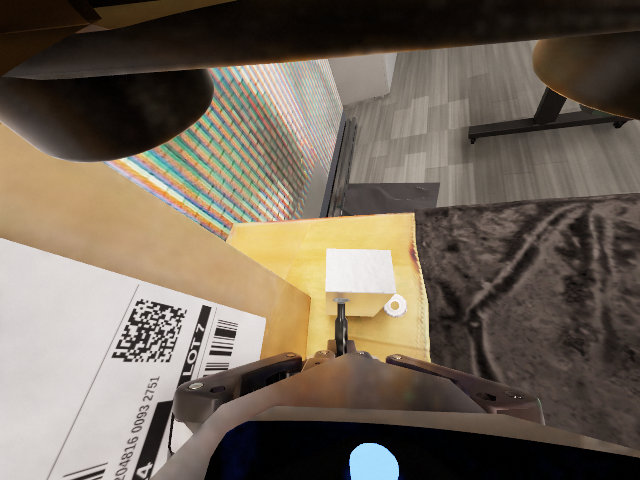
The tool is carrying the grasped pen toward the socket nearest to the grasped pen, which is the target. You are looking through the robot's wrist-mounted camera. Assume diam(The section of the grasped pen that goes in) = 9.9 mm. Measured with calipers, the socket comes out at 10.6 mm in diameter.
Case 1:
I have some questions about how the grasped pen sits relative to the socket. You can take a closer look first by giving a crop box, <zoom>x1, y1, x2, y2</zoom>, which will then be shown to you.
<zoom>280, 290, 380, 390</zoom>
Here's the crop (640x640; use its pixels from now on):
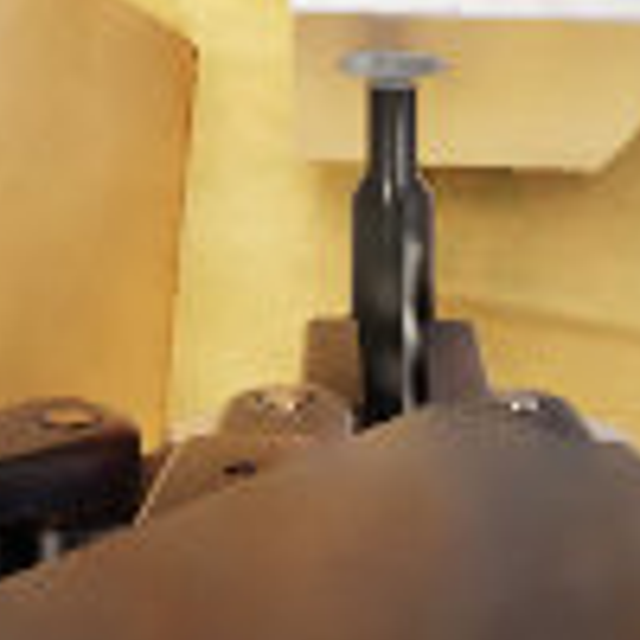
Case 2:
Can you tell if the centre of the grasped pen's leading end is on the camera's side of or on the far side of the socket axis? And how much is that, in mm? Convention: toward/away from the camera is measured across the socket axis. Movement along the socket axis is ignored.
Can't tell exactly from this view: probably between 2.0 mm to the camera's side and 11.0 mm to the far side. I'd look again from closer, or from another side.
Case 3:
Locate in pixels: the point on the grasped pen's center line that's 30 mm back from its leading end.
(392, 344)
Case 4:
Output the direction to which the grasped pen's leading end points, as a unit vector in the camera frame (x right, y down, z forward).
[0.01, -1.00, 0.07]
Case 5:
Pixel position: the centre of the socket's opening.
(391, 65)
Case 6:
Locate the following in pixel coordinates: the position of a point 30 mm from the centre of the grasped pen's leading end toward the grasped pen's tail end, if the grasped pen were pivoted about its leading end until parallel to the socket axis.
(394, 364)
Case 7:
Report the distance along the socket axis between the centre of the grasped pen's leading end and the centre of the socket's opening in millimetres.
2.0 mm
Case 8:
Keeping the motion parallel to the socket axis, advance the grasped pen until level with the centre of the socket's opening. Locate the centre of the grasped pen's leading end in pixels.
(391, 66)
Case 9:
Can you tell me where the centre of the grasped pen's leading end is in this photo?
(392, 83)
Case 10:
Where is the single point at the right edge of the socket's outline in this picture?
(437, 66)
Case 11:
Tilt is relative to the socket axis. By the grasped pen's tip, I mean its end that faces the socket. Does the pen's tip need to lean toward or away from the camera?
It needs to lean away from the camera.
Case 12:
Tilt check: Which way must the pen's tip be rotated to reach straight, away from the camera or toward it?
The tip must be rotated 26° away from the camera.
